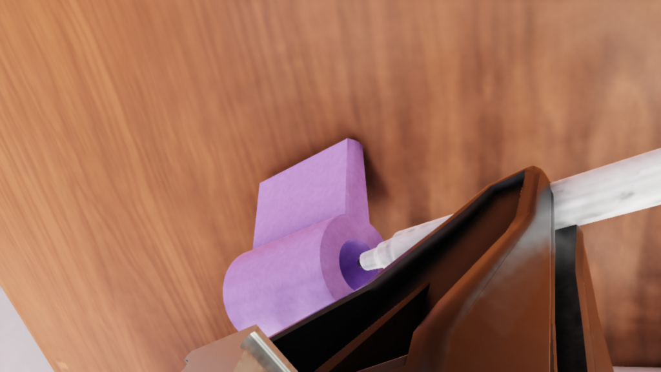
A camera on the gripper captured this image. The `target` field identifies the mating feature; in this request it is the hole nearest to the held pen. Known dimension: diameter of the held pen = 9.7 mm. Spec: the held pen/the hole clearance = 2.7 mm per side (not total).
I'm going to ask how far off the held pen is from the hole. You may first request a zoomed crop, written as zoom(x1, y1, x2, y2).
zoom(270, 200, 430, 360)
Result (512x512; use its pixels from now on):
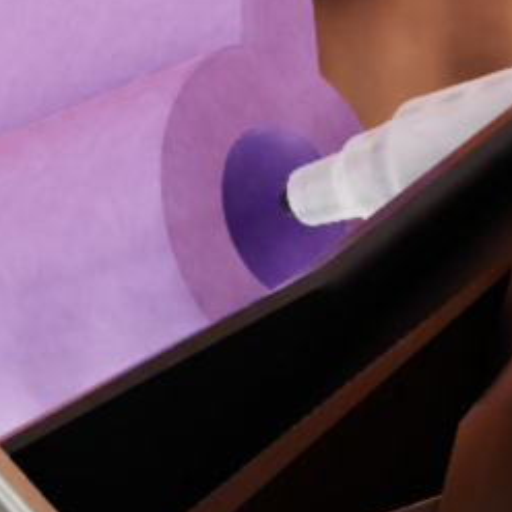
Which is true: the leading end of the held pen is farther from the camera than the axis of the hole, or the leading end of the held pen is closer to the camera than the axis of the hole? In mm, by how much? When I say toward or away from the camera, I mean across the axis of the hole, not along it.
5 mm closer
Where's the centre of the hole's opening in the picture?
[285, 210]
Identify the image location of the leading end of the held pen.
[284, 203]
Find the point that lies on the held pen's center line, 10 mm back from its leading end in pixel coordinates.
[377, 176]
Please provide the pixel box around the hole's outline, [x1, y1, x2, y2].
[221, 123, 345, 298]
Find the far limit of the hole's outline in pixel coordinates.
[339, 193]
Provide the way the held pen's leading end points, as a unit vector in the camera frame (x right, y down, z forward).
[-0.69, 0.29, 0.66]
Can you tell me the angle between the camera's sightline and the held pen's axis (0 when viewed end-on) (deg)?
49
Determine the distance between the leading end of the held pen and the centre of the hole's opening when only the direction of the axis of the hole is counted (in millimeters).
5
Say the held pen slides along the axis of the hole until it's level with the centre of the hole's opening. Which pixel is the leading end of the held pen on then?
[244, 215]
